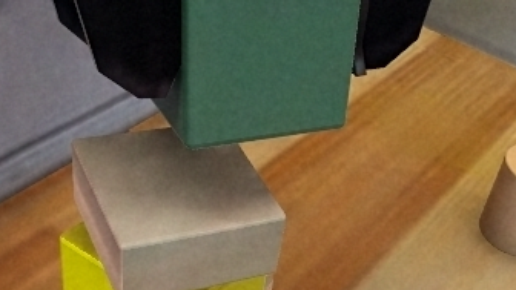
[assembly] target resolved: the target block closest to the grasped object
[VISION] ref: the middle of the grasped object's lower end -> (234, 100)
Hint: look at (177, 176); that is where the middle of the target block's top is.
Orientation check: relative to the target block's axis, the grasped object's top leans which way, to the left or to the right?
Left
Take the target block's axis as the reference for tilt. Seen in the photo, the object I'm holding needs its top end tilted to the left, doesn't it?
No
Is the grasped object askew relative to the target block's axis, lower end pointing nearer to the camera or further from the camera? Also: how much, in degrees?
Nearer, 8°
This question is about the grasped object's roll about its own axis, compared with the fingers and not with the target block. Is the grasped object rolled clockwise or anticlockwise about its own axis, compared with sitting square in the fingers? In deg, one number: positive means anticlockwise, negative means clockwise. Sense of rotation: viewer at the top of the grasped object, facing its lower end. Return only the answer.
0
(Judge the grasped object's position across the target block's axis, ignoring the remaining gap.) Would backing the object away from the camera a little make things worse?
Yes
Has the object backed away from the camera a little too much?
Yes
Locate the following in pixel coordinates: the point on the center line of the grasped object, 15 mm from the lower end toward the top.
(236, 12)
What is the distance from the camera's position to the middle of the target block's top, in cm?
14.3 cm
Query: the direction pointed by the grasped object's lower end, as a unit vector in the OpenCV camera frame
[-0.11, 0.80, 0.59]
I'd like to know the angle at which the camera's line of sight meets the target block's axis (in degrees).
52°
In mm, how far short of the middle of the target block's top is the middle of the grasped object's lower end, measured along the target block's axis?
14.0 mm
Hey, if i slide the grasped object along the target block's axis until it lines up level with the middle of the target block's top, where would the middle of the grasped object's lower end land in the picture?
(226, 167)
